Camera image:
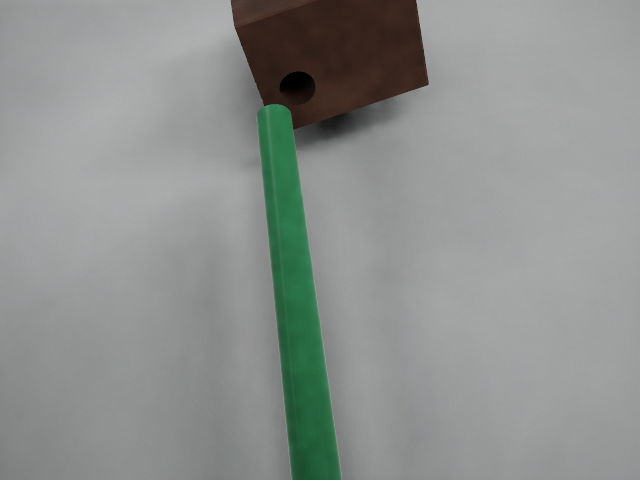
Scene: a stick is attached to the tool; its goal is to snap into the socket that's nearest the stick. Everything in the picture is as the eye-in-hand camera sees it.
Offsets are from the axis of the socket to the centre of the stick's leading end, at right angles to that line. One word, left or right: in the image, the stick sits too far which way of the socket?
left

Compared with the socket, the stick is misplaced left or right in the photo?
Left

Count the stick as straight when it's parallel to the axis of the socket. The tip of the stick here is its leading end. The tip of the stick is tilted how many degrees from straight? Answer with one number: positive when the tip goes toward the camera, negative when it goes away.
+18°

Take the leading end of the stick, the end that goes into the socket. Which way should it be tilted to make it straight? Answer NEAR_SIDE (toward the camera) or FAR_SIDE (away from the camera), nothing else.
FAR_SIDE

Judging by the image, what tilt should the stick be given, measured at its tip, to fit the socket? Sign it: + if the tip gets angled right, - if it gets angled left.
-5°

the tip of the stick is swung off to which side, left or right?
right
